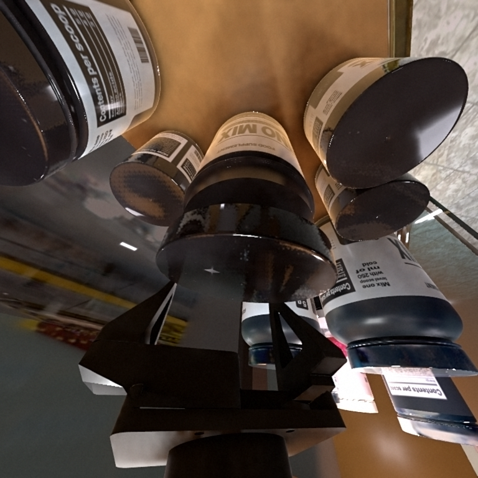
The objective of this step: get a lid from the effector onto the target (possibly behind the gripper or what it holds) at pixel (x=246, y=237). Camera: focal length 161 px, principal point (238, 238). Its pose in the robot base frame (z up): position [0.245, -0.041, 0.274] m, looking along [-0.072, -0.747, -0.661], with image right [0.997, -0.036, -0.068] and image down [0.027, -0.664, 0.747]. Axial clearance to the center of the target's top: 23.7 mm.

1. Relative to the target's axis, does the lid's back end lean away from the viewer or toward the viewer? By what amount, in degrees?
away, 8°
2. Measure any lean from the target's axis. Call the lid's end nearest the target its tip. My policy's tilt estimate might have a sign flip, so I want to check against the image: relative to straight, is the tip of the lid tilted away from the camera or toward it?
The tip is tilted toward the camera.
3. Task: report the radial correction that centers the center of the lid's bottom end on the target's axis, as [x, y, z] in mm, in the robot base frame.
[-0.1, 0.3, 0.0]
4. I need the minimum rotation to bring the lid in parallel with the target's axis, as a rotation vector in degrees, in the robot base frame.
[-8, 2, 0]
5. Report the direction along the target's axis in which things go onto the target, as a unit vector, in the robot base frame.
[0.00, 0.00, -1.00]
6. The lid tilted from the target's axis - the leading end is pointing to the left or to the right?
right
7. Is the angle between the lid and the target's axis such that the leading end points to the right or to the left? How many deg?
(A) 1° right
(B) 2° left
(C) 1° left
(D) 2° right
D
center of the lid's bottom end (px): (245, 259)
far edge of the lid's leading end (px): (243, 284)
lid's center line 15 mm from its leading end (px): (243, 277)
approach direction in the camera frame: [0.07, -0.75, 0.66]
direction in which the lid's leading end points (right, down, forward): [0.10, -0.83, 0.55]
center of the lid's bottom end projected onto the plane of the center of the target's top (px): (246, 237)
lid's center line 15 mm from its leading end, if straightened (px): (244, 276)
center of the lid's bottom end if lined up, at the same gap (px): (244, 259)
